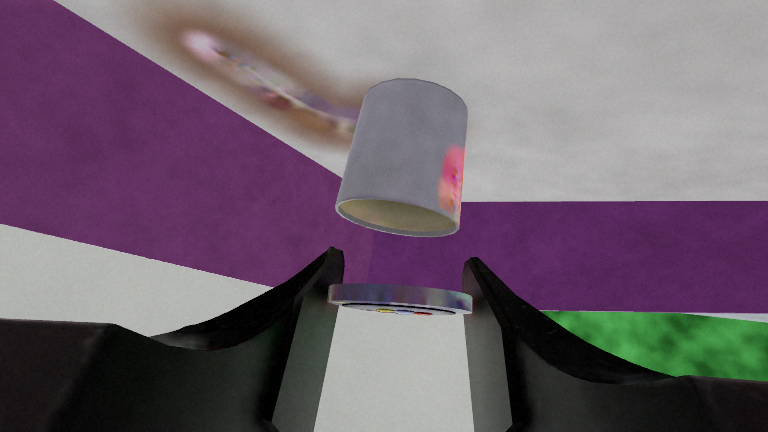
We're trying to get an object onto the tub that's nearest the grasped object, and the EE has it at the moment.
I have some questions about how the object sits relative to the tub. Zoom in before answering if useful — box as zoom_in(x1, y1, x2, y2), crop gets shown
zoom_in(320, 160, 520, 360)
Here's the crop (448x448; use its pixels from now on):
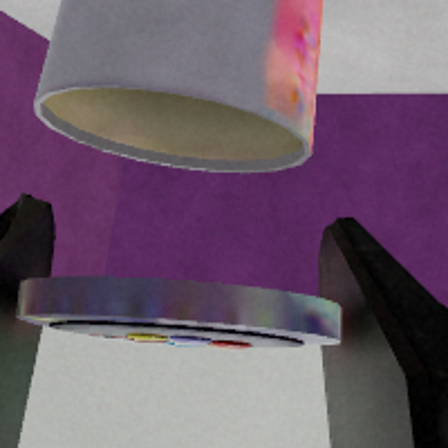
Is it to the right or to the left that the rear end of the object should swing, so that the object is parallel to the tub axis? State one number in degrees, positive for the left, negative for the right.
5.6
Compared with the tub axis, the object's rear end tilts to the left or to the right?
Right
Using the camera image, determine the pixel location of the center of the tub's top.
[170, 134]
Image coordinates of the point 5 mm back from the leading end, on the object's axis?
[175, 332]
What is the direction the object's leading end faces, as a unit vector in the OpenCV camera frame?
[0.07, -0.96, 0.28]
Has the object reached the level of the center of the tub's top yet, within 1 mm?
No
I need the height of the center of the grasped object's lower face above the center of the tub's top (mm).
24.8 mm
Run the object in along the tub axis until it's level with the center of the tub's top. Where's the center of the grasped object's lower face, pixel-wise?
[203, 140]
